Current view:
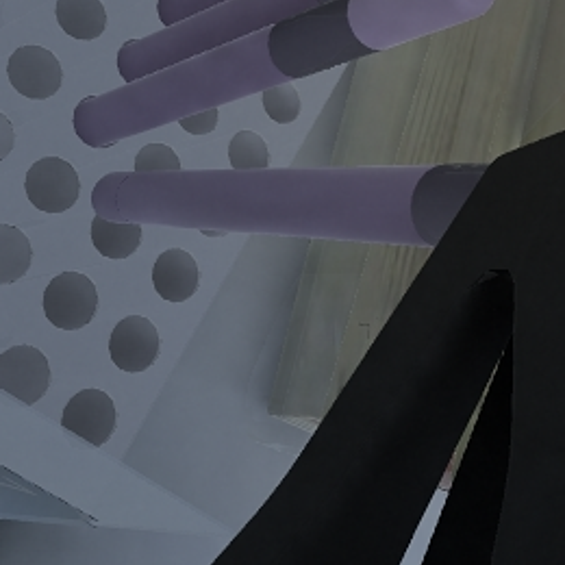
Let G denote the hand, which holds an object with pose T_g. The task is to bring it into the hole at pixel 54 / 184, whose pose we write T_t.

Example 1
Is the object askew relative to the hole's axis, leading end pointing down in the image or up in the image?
up
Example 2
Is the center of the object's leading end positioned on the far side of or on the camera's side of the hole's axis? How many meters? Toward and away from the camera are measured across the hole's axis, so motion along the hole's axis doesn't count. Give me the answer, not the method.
far side, 0.008 m
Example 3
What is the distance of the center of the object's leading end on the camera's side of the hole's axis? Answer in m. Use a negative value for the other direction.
-0.008
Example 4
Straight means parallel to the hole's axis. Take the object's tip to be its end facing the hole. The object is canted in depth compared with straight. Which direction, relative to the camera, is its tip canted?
Away from the camera
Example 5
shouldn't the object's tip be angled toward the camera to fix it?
yes
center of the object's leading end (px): (113, 197)
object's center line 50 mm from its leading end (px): (242, 200)
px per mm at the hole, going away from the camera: 5.9
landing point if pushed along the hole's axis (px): (104, 199)
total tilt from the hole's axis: 12°
